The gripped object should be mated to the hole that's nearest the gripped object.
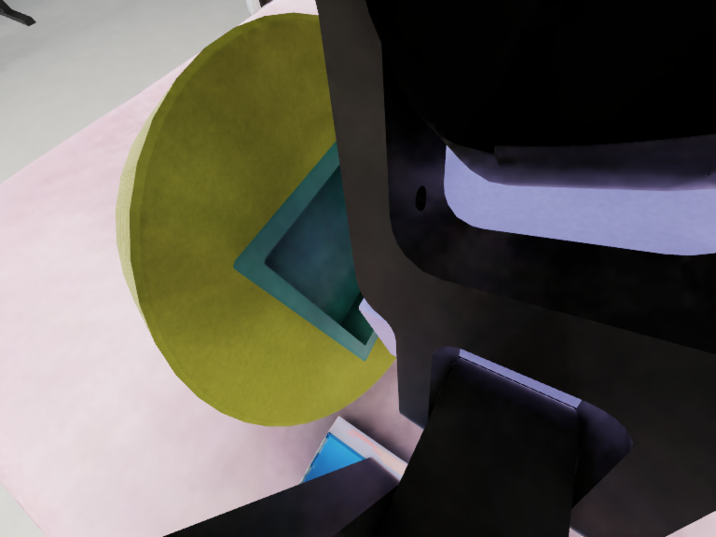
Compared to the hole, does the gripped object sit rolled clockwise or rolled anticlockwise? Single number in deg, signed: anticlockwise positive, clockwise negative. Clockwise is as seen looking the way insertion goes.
+2.7
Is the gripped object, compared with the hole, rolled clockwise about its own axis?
no
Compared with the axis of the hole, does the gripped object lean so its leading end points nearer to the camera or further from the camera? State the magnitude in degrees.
nearer, 15.6 degrees
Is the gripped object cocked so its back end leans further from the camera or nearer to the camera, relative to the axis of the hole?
further
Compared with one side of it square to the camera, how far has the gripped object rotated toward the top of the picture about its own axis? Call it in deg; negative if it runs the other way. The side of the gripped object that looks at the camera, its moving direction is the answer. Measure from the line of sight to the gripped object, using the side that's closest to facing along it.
+26.4
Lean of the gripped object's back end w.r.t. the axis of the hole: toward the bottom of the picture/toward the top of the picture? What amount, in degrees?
down, 8.8 degrees
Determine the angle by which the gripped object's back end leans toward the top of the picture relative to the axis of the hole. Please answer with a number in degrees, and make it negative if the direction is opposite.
-8.8
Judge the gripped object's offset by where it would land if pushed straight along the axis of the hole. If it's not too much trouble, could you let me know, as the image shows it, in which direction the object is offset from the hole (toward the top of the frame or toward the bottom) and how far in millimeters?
Toward the bottom of the frame, 2 mm
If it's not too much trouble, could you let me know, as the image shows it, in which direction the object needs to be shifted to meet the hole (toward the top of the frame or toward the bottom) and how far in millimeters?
Toward the top of the frame, 2 mm
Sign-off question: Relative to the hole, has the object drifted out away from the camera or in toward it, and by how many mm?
Out away from the camera, 3 mm
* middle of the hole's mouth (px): (367, 248)
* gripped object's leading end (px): (415, 261)
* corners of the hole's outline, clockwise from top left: (370, 126), (420, 241), (365, 345), (262, 262)
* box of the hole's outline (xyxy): [262, 126, 420, 345]
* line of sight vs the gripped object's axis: 77.7 degrees
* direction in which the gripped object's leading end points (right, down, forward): [-0.85, -0.33, 0.41]
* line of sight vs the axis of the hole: 50.5 degrees
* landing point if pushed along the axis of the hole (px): (370, 253)
